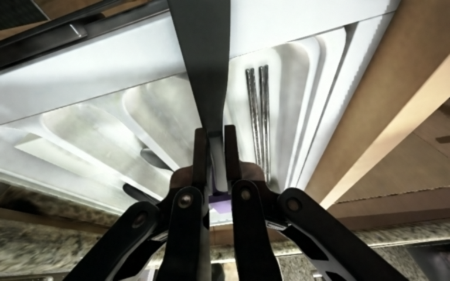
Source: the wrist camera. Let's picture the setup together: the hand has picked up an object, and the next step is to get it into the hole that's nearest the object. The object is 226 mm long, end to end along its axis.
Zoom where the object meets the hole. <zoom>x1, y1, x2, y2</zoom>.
<zoom>150, 130, 250, 230</zoom>
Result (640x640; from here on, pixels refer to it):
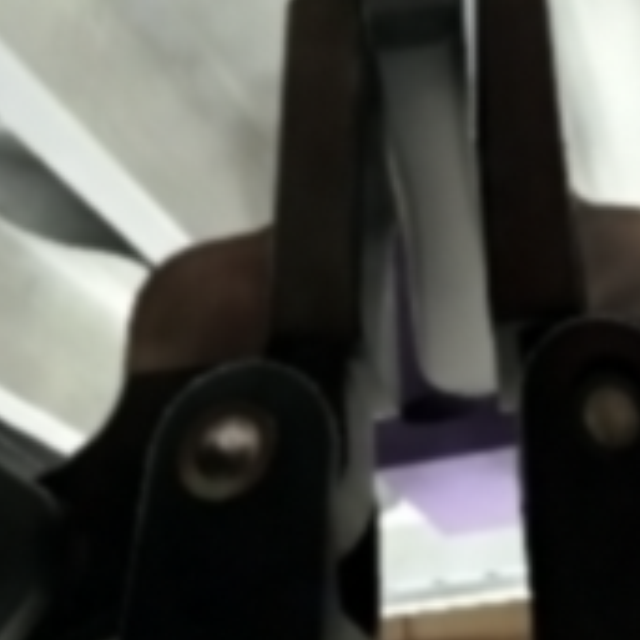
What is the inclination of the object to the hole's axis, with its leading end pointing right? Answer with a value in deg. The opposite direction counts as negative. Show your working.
Leading end at x=477, y=386
50 mm back along its center line: x=461, y=281
If it were straight, that would be at x=401, y=272
The difference has a component of 58.6 px right
At about 6.04 px/mm, that's 58.6 / 6.04 = 9.7 mm
Its back end leans asin(9.7 / 50) = 11° that way, so its leading end points left
Final answer: -11
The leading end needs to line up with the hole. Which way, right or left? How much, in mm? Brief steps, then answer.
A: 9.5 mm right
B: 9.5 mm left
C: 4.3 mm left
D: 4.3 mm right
Leading end at x=477, y=386, hole at x=445, y=405
Gap along the axis ≈ 9.3 mm
Pushed straight in, it lands at x=488, y=402
Its miss has a component of 43.5 px right
Scale that way ≈ 4.59 px/mm
Offset = 43.5 / 4.59 = 9.5 mm
Final answer: B
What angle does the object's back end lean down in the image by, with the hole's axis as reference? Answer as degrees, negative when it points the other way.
3
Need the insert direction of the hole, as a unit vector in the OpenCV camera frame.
[0.24, 0.63, 0.74]
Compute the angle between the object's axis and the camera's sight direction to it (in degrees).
18
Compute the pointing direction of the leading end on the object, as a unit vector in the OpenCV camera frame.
[0.05, 0.61, 0.79]
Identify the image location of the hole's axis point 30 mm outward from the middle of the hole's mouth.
x=401, y=349
